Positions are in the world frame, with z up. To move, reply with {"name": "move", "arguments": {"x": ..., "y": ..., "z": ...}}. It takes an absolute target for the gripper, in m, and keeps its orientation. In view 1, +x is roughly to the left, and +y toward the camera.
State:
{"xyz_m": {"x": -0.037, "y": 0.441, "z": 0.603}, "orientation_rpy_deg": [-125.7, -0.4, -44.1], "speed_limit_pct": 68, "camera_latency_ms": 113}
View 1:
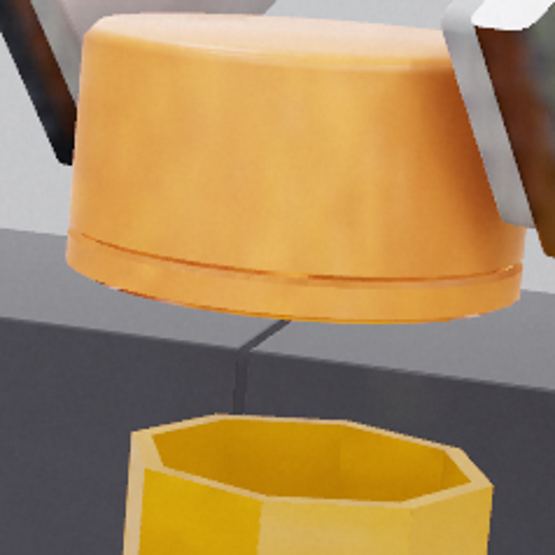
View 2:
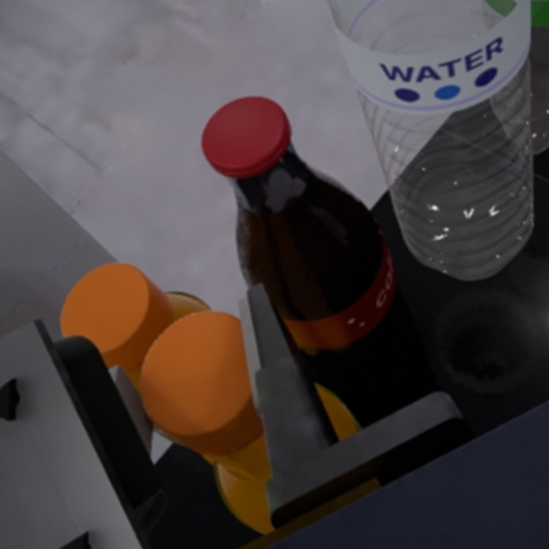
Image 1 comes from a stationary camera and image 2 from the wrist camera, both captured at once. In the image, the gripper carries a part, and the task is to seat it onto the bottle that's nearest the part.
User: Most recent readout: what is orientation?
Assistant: [-125.7, -0.4, -44.1]

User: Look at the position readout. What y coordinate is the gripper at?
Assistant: 0.441 m

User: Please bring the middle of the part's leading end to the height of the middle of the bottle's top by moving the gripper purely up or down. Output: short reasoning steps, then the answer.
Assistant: Now at {"x": -0.037, "y": 0.441, "z": 0.603}
Move by {"x": 0.000, "y": 0.000, "z": -0.014}
x: -0.037 + 0.000 = -0.037
y: 0.441 + 0.000 = 0.441
z: 0.603 - 0.014 = 0.589
So: {"name": "move", "arguments": {"x": -0.037, "y": 0.441, "z": 0.589}}
